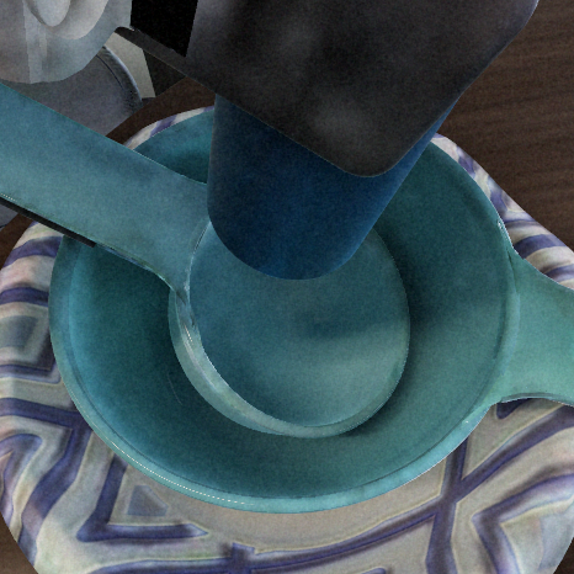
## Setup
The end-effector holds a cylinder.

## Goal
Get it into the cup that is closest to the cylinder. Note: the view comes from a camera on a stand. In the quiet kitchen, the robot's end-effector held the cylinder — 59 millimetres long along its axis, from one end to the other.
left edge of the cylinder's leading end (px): (205, 197)
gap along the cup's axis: 7.3 mm
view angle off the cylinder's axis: 38.1°
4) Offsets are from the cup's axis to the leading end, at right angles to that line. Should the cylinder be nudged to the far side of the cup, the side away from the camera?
No
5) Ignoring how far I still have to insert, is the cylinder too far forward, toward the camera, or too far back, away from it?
It's too far back.
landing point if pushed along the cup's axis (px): (287, 232)
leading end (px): (287, 208)
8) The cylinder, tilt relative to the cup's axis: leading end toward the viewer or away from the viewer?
away
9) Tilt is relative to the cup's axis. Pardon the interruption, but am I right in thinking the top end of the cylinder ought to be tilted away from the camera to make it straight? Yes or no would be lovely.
Yes
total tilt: 12.5°
